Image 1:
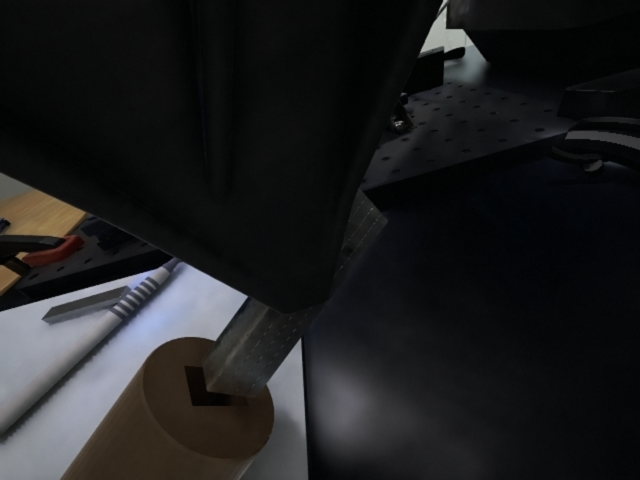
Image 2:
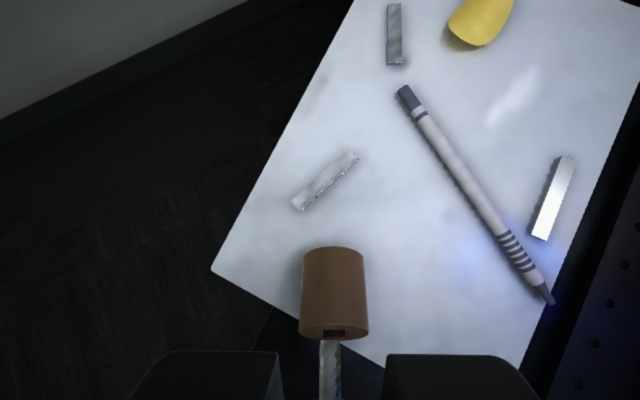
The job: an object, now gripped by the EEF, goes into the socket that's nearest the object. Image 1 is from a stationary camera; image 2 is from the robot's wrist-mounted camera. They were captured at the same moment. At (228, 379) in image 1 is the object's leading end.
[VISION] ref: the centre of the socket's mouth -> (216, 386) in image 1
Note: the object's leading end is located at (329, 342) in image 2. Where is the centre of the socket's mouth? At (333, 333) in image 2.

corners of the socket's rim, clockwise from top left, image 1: (183, 365), (235, 370), (248, 405), (191, 406)
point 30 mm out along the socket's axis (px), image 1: (283, 295)
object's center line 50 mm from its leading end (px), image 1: (343, 224)
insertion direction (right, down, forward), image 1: [-0.59, 0.81, 0.03]
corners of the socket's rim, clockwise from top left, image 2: (321, 329), (345, 329), (344, 337), (323, 336)
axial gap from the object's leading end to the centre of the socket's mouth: 4 mm
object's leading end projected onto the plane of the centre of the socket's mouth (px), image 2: (329, 333)
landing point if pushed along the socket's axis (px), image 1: (218, 393)
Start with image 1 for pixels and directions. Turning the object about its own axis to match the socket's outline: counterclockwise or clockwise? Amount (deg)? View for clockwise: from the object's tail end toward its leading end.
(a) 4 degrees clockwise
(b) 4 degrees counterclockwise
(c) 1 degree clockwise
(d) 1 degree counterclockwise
b
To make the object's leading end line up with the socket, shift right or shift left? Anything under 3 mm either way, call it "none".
none
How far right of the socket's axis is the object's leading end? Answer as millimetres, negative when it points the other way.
1
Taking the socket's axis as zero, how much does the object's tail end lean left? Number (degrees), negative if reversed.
0
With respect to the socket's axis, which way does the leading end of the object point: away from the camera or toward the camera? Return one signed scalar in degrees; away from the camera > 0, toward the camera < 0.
-1
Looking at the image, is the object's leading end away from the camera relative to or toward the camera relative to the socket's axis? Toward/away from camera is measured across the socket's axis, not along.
toward
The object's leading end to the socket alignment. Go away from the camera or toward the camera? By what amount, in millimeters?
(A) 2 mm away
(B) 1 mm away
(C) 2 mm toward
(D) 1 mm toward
A
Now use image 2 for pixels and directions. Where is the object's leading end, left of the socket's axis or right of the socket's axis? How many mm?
left, 2 mm
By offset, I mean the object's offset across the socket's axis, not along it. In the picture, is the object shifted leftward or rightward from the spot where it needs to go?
It's shifted leftward.
